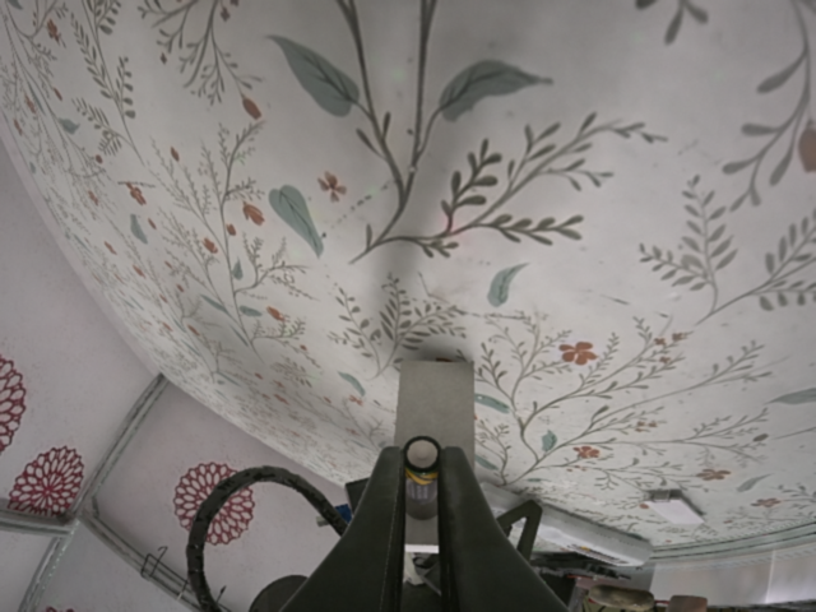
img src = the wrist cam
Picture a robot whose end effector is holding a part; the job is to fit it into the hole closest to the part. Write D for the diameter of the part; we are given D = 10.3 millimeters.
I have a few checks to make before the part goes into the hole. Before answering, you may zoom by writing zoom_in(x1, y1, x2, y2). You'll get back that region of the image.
zoom_in(370, 430, 500, 560)
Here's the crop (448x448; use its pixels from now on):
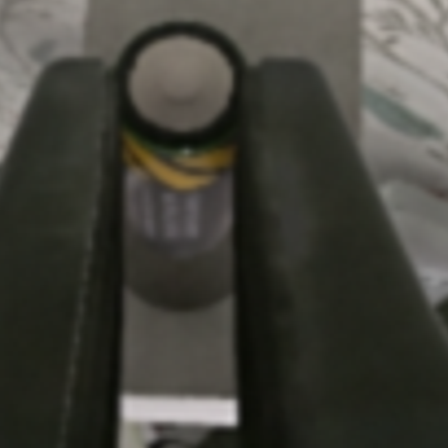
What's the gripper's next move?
It's lined up and straight, so guide it straight in.
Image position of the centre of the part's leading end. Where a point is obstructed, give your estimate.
[181, 209]
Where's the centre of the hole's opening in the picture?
[182, 241]
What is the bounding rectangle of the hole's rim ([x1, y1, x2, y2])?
[108, 171, 256, 311]
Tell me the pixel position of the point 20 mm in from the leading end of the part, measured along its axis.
[181, 161]
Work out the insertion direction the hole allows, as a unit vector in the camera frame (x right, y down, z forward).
[0.03, 0.61, 0.79]
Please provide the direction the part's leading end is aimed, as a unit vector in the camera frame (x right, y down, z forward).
[0.03, 0.62, 0.78]
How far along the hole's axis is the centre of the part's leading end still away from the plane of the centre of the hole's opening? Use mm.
Can't tell exactly when looking along the axis: about 6 to 23 mm. A side view would settle it.
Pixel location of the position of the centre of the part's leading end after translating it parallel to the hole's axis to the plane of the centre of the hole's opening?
[181, 227]
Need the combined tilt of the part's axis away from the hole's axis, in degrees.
1
